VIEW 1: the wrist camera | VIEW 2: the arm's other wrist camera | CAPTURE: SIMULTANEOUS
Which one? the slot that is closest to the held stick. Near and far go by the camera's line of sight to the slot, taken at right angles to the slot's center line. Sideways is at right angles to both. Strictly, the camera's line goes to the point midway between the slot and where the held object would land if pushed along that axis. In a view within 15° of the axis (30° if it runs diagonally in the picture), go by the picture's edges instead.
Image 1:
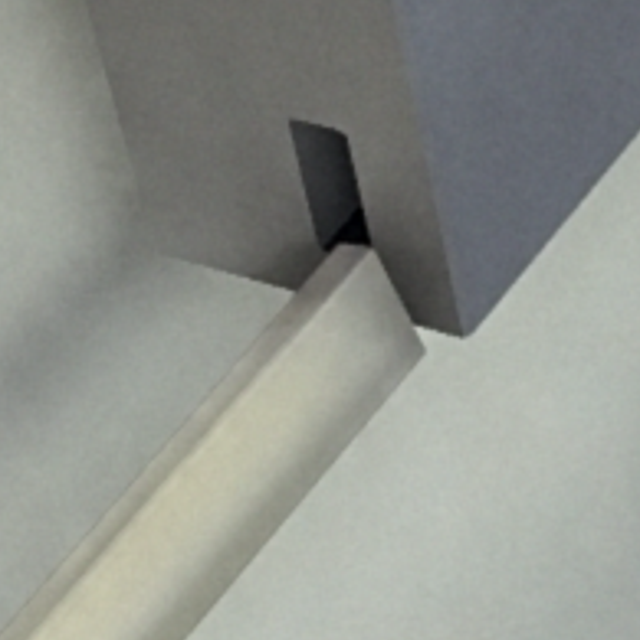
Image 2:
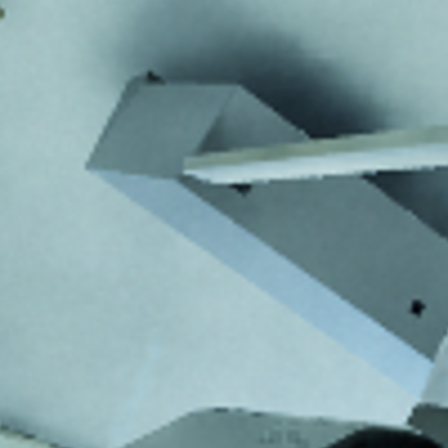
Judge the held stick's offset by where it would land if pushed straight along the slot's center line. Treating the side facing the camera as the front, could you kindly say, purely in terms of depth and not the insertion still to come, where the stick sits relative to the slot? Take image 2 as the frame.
In front of it
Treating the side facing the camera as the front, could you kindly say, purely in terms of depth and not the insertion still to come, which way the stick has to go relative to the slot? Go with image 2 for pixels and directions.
Toward the back
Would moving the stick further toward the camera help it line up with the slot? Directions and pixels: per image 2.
No
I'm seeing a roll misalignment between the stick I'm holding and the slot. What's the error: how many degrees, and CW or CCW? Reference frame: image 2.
14° CCW
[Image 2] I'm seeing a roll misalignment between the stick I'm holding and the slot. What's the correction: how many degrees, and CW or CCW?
14° CW
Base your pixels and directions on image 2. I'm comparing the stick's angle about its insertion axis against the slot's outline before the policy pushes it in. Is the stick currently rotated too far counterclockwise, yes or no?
Yes.
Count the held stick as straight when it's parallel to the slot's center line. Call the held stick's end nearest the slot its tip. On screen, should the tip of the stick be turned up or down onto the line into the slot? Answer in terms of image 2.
up
